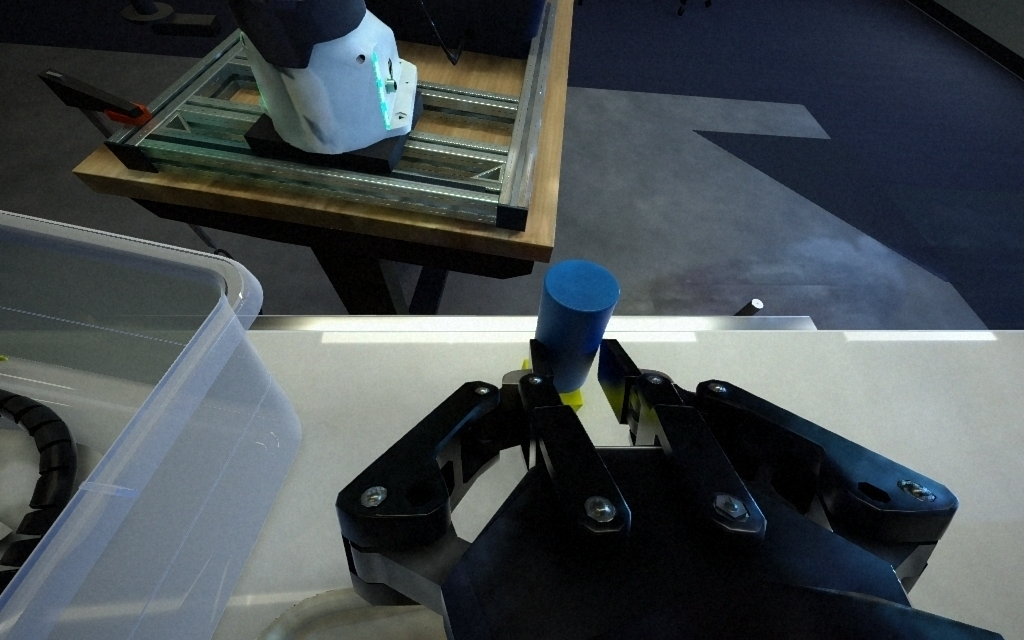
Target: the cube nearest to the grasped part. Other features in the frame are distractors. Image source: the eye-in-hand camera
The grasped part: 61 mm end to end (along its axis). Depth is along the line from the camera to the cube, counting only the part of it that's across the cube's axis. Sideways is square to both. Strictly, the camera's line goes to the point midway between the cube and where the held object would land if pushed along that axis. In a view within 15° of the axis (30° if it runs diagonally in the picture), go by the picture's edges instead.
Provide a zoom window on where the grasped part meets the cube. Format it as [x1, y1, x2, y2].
[470, 240, 660, 430]
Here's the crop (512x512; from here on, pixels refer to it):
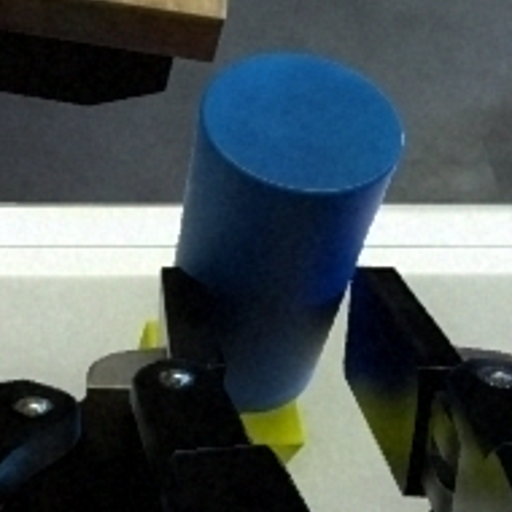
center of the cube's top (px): (224,380)
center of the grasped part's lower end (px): (238,346)
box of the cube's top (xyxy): [144, 310, 308, 457]
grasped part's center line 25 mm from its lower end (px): (262,267)
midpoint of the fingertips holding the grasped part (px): (271,316)
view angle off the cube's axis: 24°
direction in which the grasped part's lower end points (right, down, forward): [-0.07, 0.65, 0.76]
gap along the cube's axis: 6.1 mm
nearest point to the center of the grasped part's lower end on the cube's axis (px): (230,368)
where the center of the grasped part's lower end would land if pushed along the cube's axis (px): (232,358)

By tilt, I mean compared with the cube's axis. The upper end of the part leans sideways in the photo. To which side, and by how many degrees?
Left, 6°

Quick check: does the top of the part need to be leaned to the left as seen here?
No.

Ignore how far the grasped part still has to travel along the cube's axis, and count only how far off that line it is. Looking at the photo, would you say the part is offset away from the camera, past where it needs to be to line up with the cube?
Yes

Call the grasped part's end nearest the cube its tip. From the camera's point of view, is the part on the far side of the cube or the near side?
The far side

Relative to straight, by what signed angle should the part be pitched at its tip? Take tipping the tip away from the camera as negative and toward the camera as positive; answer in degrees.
-8°

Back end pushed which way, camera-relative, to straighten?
Toward the camera.
